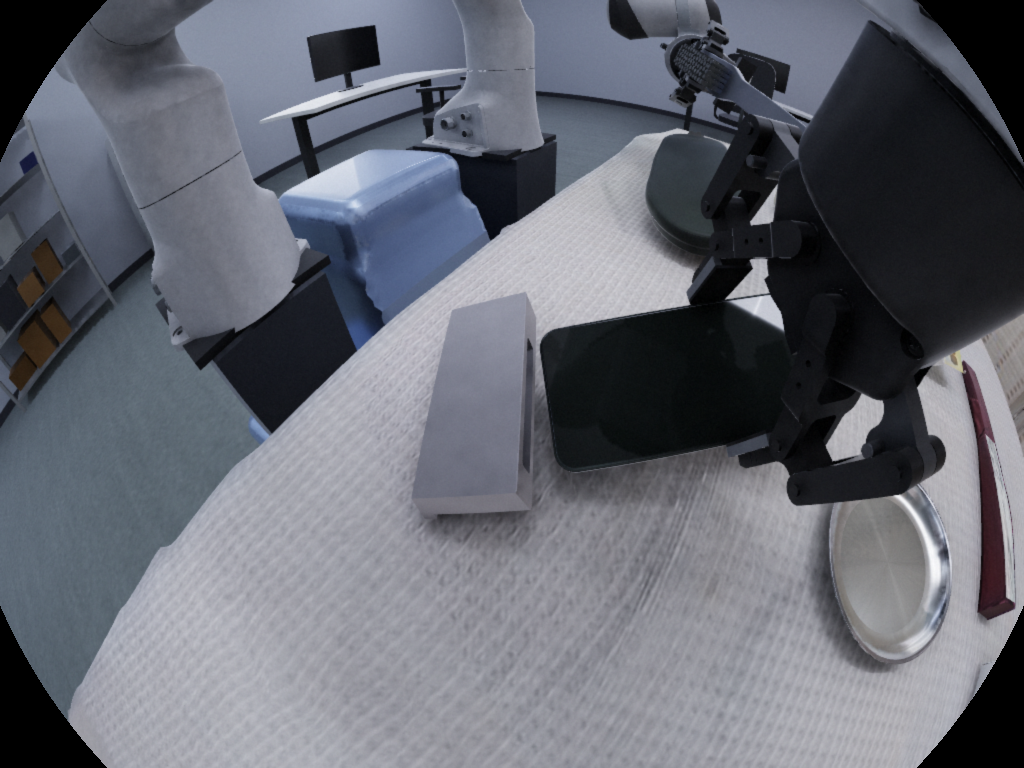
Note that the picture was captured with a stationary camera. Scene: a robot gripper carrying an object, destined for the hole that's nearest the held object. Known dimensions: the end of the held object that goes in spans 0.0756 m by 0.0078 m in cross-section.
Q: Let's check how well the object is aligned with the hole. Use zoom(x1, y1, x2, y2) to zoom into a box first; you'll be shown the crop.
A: zoom(380, 130, 880, 630)
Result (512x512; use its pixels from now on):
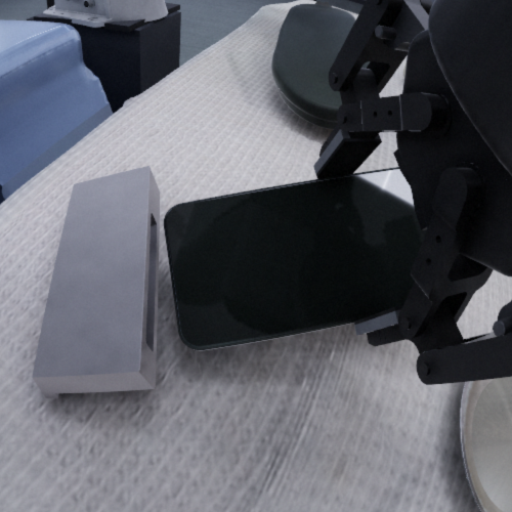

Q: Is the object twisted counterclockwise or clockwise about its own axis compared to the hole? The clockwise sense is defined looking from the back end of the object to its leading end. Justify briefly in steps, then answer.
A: Across its leading end, its midline runs from x=162, y=217 to x=180, y=342
Matched to the hole, that would run from x=167, y=230 to x=176, y=335
So it's rolled about 22° counterclockwise
Answer: counterclockwise

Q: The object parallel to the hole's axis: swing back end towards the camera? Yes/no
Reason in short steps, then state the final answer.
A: If it were straight, the object would be seen about 78° from end-on
It's seen about 84° from end-on
Its back end leans 84 - 78 = 6° away from the camera, so its leading end points towards the camera
Answer: yes

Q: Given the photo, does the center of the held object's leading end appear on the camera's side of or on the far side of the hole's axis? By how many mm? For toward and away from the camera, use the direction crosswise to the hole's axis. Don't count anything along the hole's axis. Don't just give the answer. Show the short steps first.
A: Leading end at x=171, y=277, hole at x=152, y=275
Gap along the axis ≈ 8.4 mm
Pushed straight in, it lands at x=155, y=280
Its miss has a component of 2.1 px away from the camera
Scale that way ≈ 0.51 px/mm
Offset = 2.1 / 0.51 = 4.1 mm
Answer: 4.1 mm to the far side

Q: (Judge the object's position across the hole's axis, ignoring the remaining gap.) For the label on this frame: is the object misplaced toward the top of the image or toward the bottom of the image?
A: Bottom

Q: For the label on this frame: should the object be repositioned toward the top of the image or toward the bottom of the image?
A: Top

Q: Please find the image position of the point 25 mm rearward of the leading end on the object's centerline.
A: x=221, y=269

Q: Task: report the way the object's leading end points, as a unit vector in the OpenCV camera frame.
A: [-0.97, 0.17, 0.18]

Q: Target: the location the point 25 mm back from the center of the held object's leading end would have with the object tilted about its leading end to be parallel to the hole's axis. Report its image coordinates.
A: x=221, y=269
